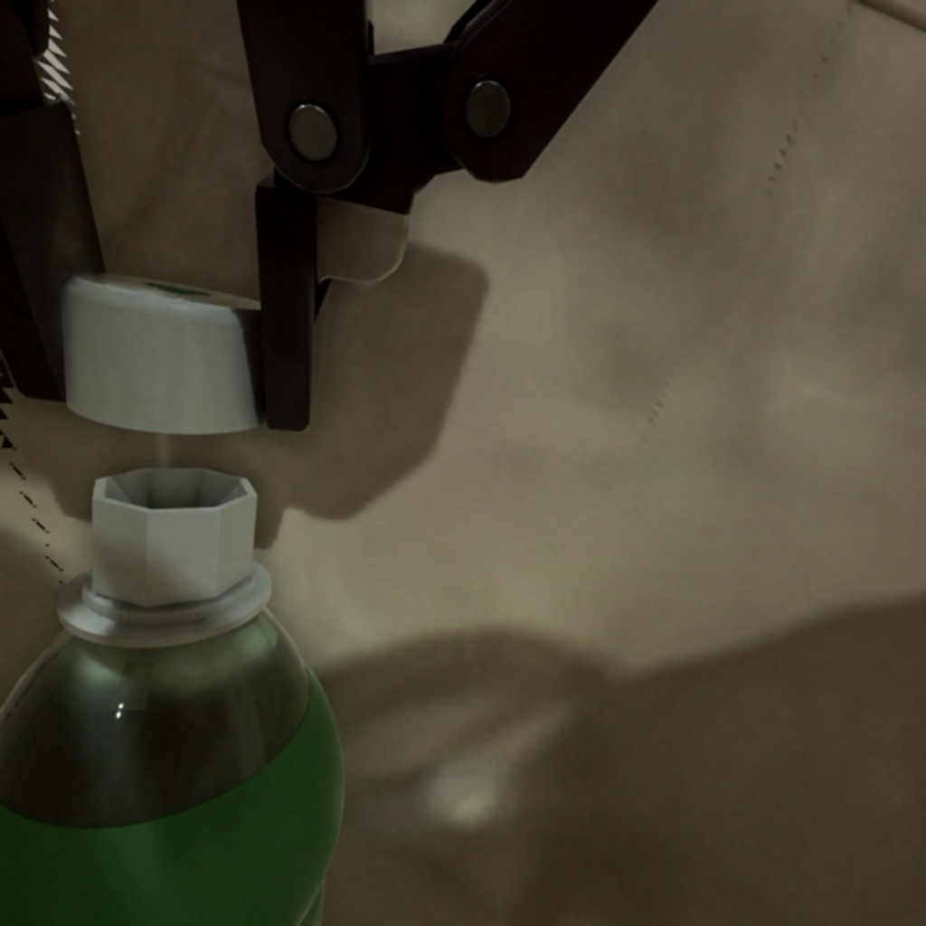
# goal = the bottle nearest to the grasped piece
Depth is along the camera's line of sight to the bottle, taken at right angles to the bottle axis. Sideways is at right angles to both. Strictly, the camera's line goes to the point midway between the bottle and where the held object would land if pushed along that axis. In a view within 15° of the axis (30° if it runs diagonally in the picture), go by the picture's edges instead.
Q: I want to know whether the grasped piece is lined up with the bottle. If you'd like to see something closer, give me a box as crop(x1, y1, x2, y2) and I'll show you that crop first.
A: crop(0, 180, 380, 560)
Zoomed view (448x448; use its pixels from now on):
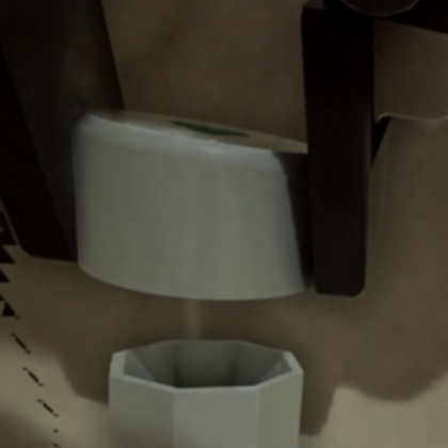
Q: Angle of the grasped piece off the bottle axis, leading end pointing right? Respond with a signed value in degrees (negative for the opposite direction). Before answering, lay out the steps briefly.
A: Leading end at (211, 266)
10 mm back along its center line: (212, 197)
If it were straight, that would be at (214, 196)
The difference has a component of 1.7 px left
At about 8.26 px/mm, that's 1.7 / 8.26 = 0.2 mm
Its top leans asin(0.2 / 10) = 1° that way, so its leading end points right
Answer: 1
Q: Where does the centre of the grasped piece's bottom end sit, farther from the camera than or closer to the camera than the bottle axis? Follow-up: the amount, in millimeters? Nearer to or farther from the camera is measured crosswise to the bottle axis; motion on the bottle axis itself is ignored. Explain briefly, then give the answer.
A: Leading end at (211, 266), bottle at (212, 362)
Gap along the axis ≈ 12.9 mm
Pushed straight on, it lands at (207, 350)
Its miss has a component of 12.0 px farther from the camera
Scale that way ≈ 2.11 px/mm
Offset = 12.0 / 2.11 = 5.7 mm
Answer: Farther, 5.7 mm
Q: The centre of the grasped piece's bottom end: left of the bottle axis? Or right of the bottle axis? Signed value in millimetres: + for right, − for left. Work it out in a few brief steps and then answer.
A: Leading end at (211, 266), bottle at (212, 362)
Gap along the axis ≈ 12.9 mm
Pushed straight on, it lands at (207, 350)
Its miss has a component of 5.7 px left
Scale that way ≈ 7.87 px/mm
Offset = 5.7 / 7.87 = 0.7 mm
Answer: -0.7
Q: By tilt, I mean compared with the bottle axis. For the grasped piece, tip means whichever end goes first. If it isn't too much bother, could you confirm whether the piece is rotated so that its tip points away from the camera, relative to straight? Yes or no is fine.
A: Yes
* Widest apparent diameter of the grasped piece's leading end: 243 px
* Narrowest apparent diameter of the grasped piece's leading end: 59 px
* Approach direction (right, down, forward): [-0.18, 0.96, 0.22]
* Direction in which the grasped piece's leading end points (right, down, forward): [-0.21, 0.93, 0.32]
